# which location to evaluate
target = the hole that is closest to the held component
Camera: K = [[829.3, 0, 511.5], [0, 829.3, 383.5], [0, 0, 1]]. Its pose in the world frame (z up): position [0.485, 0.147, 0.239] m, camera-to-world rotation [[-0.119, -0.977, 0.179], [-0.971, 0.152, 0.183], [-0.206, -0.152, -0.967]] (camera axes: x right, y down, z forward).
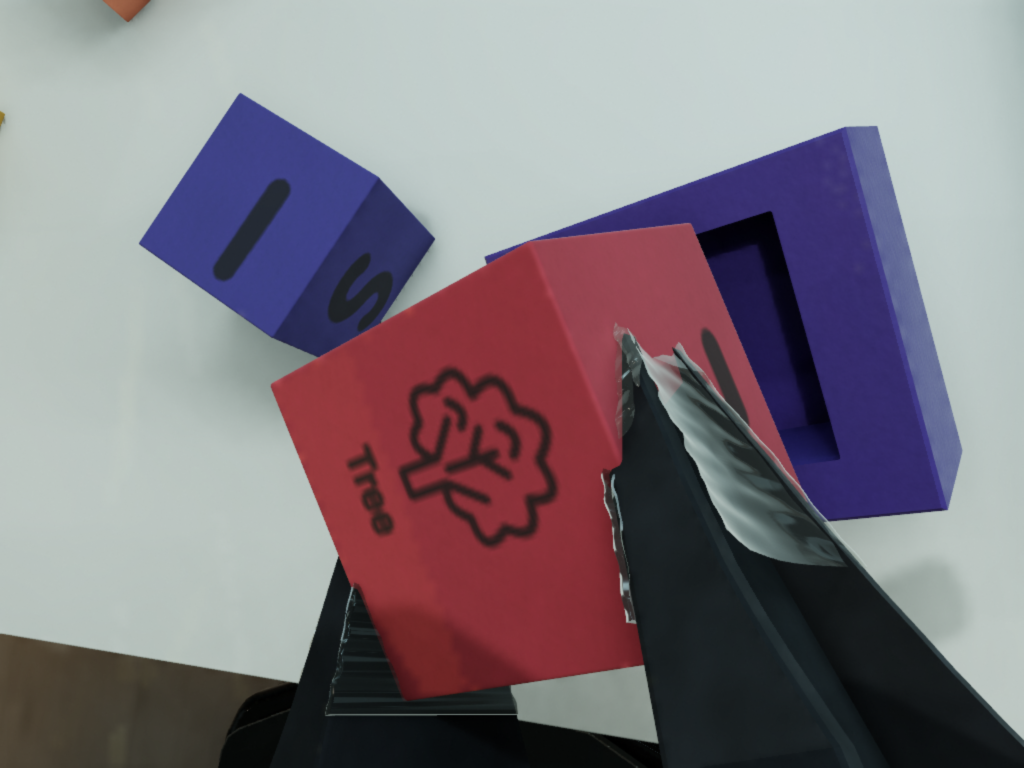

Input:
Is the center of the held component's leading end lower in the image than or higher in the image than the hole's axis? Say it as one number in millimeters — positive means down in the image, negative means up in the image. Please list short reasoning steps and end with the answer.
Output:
Leading end at (622, 412), hole at (686, 363)
Gap along the axis ≈ 33.9 mm
Pushed straight in, it lands at (689, 366)
Its miss has a component of 2.1 px down in the image
Scale that way ≈ 4.62 px/mm
Offset = 2.1 / 4.62 = 0.5 mm
=> +0.5

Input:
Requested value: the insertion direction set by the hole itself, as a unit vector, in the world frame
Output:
[0.33, -0.40, -0.86]

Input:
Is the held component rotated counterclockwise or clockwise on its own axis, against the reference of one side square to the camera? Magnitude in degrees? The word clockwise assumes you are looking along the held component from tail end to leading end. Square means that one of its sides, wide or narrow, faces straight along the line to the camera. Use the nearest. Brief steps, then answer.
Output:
Across its leading end, its midline runs from (568, 282) to (676, 543)
Square to the camera, that would run from (555, 290) to (690, 538)
So it's rolled about 7° clockwise
=> 7° clockwise

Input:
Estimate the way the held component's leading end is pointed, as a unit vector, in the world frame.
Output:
[0.28, -0.40, -0.87]

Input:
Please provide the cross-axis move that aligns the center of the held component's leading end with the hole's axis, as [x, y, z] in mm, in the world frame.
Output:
[0.6, 0.4, 0.0]

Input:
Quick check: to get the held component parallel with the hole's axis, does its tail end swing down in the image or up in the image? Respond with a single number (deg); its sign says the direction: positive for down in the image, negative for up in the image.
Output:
+3

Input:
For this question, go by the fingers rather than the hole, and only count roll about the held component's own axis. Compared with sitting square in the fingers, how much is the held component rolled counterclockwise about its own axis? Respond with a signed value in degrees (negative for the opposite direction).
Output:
-6

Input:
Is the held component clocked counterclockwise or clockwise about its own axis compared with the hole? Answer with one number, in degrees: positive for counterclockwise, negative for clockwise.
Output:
+8

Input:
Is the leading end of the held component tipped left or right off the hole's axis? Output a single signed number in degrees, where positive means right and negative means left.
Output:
+1
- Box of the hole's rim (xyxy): [552, 210, 841, 490]
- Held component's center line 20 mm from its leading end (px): (566, 442)
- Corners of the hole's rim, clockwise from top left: (552, 280), (771, 210), (841, 459), (617, 490)
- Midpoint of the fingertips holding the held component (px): (507, 390)
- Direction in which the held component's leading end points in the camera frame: [0.54, -0.20, 0.82]
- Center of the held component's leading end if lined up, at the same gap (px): (619, 409)
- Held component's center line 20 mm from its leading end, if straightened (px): (568, 449)
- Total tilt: 3°
